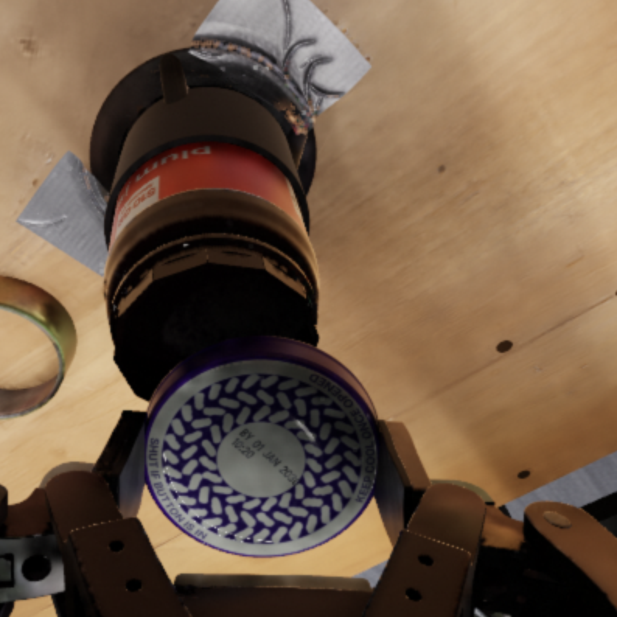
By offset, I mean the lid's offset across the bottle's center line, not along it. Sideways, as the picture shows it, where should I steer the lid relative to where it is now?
Further left
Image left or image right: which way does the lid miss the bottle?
Image right
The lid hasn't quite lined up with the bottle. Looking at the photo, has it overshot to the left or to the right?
It has overshot to the right.
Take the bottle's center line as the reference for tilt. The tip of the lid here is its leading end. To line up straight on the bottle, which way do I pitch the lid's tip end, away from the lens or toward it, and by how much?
Toward the lens, 15°
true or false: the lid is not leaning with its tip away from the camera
false
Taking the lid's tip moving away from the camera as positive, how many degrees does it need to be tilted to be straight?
-15°
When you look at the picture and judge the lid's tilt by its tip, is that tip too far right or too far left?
The tip is too far right.
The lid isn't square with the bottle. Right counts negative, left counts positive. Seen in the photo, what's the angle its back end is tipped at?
5°
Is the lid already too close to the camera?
No
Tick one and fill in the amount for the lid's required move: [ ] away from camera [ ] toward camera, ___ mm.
Toward camera, 19.4 mm
